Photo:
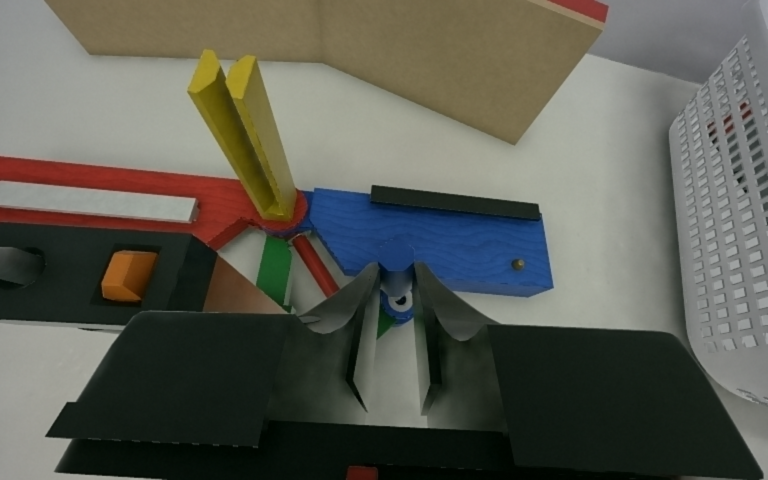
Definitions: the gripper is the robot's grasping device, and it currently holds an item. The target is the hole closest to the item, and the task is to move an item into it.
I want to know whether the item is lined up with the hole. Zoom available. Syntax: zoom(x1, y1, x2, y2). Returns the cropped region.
zoom(350, 240, 450, 340)
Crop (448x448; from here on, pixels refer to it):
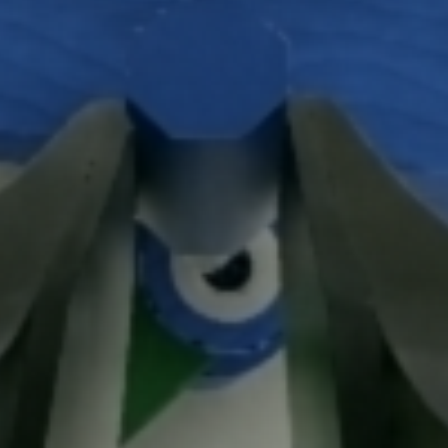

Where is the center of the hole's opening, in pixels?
[227, 263]

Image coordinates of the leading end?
[206, 263]

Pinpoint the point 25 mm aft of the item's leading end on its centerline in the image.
[206, 183]

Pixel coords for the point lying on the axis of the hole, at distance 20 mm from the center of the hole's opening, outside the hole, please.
[253, 232]

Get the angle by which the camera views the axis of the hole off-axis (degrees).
15

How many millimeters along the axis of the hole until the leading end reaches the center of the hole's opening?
Can't tell exactly when looking along the axis: roughly 1 to 21 mm. A look from the side would help.

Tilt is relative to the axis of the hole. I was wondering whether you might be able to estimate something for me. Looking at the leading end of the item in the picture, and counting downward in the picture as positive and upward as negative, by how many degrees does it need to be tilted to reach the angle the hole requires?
-10°

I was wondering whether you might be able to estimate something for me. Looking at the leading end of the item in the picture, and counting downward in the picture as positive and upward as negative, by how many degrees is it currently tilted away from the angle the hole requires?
+10°

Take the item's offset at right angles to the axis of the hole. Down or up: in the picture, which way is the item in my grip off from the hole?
down

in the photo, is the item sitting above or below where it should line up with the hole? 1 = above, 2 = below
2

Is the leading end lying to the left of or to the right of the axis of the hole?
left

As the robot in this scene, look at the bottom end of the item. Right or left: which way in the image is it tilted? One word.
right

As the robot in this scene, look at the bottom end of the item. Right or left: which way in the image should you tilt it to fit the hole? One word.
left
